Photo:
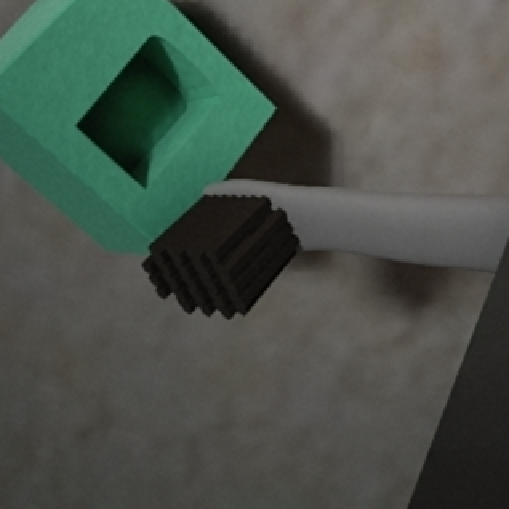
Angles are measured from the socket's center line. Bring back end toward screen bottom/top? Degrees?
Toward screen top, 3°

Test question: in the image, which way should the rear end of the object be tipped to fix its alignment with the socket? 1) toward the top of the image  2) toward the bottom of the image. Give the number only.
1

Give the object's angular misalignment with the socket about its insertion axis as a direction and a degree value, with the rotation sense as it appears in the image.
clockwise 14 deg

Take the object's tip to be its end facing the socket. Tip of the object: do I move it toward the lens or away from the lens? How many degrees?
Away from the lens, 14°

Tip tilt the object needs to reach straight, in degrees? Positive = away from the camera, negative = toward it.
+14°

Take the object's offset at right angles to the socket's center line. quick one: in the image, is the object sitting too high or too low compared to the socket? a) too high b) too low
b

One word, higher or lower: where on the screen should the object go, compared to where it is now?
higher

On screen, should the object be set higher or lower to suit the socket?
higher
